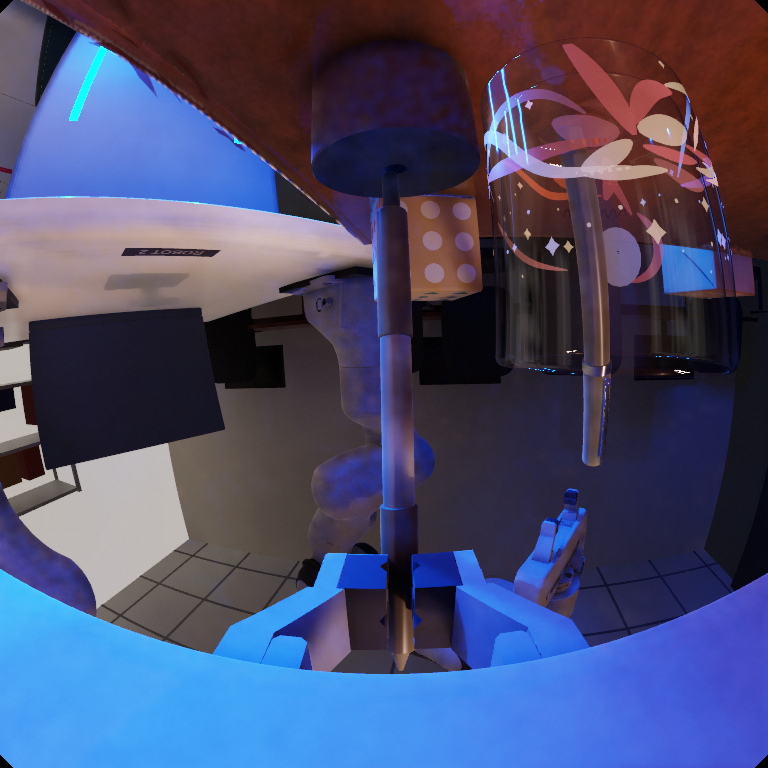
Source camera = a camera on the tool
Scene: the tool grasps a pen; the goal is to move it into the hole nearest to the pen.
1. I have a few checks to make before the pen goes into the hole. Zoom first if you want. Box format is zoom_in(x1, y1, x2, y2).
zoom_in(330, 160, 470, 300)
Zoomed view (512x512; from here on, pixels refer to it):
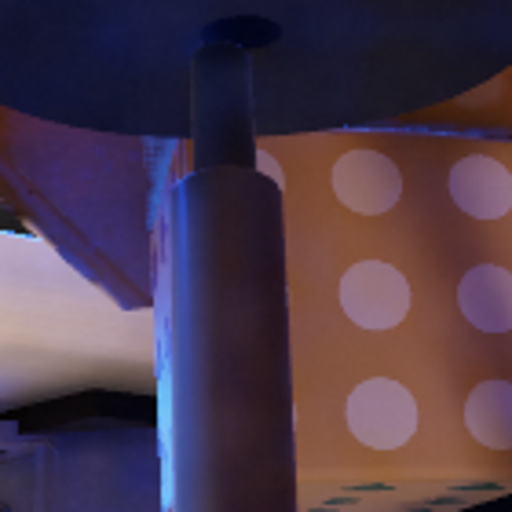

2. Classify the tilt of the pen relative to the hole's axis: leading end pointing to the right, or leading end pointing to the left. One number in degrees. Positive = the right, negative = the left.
+1

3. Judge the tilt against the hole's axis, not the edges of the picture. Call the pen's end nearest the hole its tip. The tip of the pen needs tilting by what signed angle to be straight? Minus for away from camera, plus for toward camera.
+14°

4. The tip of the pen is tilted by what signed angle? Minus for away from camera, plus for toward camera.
-14°

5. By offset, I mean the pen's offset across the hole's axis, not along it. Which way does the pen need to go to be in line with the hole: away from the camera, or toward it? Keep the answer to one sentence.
It needs to go toward the camera.

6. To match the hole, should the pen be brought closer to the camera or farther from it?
Closer
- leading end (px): [220, 56]
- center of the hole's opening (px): [241, 33]
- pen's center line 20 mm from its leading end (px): [227, 255]
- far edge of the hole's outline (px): [242, 50]
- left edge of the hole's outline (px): [199, 35]
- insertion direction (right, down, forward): [-0.05, -0.99, -0.13]

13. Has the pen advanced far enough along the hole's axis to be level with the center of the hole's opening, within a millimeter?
yes
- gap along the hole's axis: 0.9 mm
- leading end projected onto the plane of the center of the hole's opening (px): [220, 47]
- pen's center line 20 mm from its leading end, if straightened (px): [233, 280]
